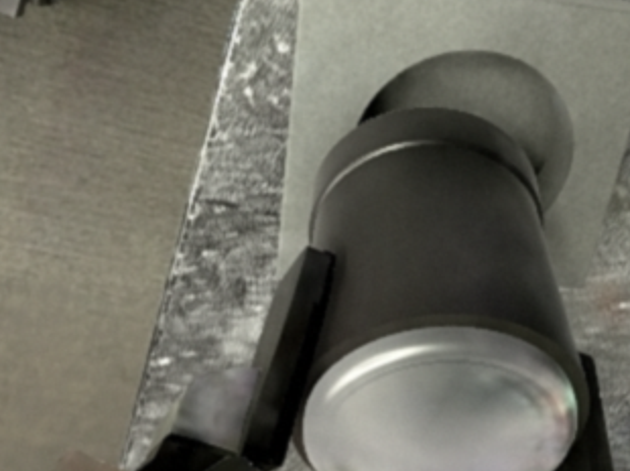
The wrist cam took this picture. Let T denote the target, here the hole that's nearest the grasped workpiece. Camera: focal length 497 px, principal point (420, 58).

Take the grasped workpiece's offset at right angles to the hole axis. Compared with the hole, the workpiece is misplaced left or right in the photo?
Left
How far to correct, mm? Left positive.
-18 mm
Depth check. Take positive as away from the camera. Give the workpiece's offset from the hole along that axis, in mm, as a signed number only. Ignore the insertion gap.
+6
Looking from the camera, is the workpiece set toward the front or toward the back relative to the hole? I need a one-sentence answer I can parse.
It is set toward the back.
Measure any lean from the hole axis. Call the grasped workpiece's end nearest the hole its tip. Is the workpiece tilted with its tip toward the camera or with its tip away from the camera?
It's tilted 4° with its tip toward the camera.
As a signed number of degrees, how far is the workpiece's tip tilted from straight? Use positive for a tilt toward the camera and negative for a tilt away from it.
+4°
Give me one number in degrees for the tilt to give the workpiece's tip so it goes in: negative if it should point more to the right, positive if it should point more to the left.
+5°
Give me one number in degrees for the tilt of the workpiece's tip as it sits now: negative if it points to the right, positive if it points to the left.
-5°
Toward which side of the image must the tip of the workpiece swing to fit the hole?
Left
